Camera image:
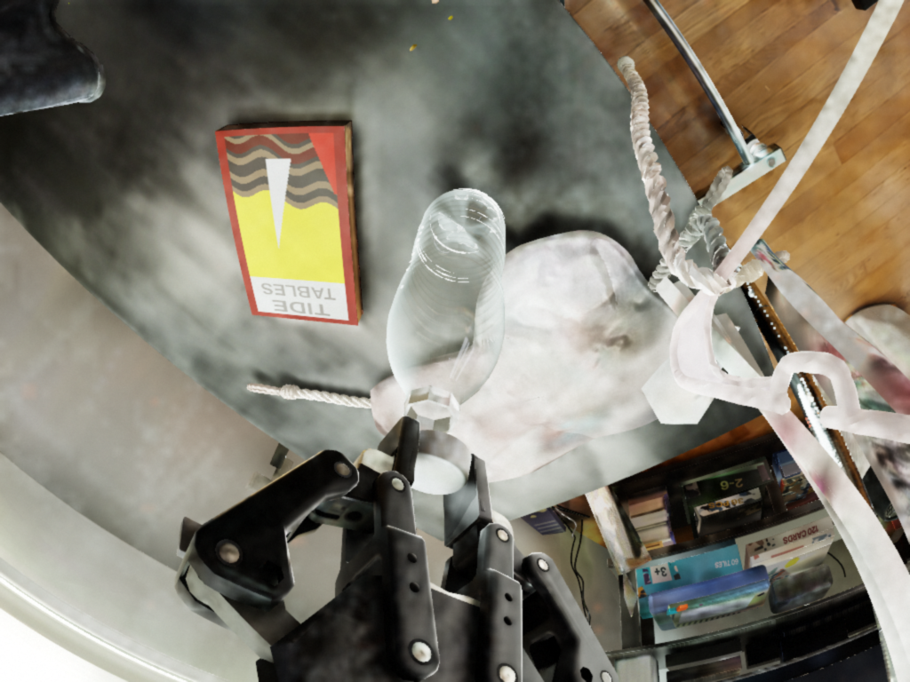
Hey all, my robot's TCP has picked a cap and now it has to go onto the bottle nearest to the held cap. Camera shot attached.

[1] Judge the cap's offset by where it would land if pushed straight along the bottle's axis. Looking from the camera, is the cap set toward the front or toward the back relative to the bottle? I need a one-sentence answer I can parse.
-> It is set toward the front.
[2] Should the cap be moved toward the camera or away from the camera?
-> away from the camera
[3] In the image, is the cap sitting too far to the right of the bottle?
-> Yes
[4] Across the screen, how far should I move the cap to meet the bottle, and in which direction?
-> 4.8 mm to the left
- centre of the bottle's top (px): (430, 418)
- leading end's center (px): (435, 452)
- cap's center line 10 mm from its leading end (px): (430, 472)
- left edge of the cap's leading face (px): (400, 444)
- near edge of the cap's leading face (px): (439, 430)
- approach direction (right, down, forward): [0.10, -0.64, 0.76]
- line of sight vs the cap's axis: 55 degrees
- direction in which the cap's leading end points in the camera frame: [0.16, -0.63, 0.76]
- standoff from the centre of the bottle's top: 18.9 mm
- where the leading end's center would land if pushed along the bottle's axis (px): (441, 417)
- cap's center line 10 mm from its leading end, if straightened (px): (432, 472)
